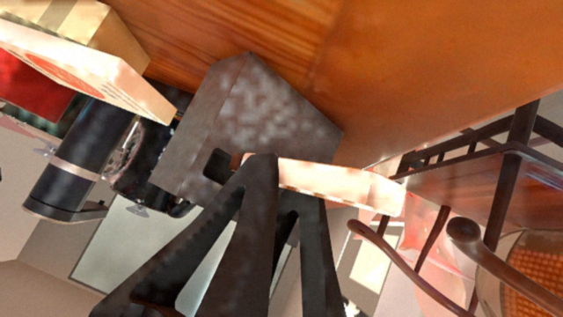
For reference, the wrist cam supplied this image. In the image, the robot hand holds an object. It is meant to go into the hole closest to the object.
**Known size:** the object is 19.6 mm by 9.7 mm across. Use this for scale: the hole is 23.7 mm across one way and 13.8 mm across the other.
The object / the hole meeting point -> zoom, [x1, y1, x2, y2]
[180, 80, 390, 290]
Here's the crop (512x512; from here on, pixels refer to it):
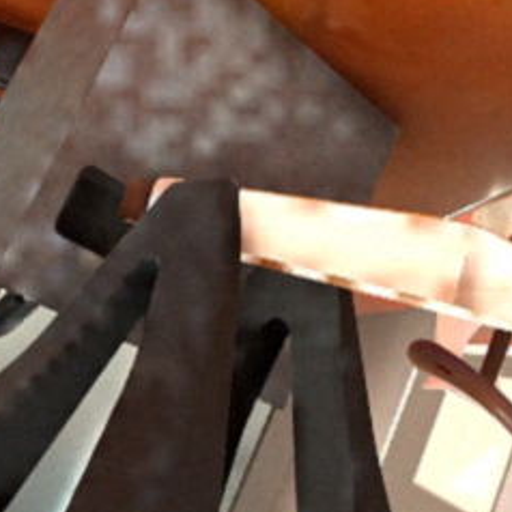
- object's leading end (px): [160, 210]
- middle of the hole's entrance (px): [120, 224]
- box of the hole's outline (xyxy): [49, 160, 182, 282]
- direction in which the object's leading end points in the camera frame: [-0.63, -0.09, 0.77]
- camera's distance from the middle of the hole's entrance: 14.4 cm
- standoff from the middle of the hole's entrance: 3.9 mm
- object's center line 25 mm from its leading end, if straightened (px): [243, 227]
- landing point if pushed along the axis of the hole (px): [149, 207]

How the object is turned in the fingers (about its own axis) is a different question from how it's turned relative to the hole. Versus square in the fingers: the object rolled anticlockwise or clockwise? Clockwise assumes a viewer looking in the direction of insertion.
anticlockwise

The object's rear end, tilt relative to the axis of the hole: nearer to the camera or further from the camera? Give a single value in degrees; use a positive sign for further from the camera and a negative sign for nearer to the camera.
1

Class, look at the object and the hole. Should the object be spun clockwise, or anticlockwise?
clockwise

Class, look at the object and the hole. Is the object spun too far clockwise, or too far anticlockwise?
anticlockwise

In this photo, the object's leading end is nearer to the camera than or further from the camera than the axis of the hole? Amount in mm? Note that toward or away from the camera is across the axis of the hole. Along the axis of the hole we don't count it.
5.4 mm further

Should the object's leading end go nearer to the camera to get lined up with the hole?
yes

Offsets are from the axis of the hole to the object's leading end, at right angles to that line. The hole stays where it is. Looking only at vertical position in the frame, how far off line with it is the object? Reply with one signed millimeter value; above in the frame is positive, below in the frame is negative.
+4.2 mm

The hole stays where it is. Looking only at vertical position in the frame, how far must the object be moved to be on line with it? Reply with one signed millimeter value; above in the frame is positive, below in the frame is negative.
-4.2 mm
